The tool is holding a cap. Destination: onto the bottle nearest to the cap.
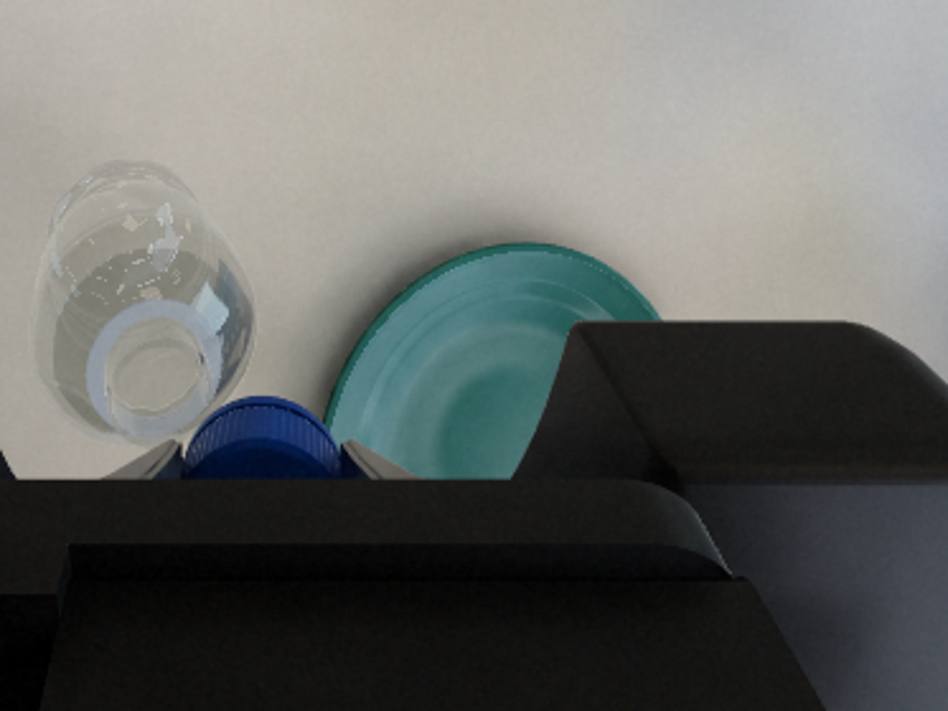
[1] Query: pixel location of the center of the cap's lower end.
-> (262, 476)
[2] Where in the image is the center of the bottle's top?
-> (161, 393)
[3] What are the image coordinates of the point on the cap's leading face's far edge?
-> (286, 554)
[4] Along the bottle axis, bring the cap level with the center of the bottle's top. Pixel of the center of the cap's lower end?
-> (231, 398)
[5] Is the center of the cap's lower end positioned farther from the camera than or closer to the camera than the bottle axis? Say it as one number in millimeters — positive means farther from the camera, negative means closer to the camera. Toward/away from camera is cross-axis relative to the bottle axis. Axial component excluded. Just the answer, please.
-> 7.3
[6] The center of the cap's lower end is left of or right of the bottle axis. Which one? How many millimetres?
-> Right, 14.4 mm
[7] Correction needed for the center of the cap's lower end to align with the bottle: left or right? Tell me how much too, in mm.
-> Left, 14.4 mm
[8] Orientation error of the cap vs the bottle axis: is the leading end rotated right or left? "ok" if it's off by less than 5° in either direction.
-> Right
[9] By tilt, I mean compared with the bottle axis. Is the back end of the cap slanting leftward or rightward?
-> It slants leftward.
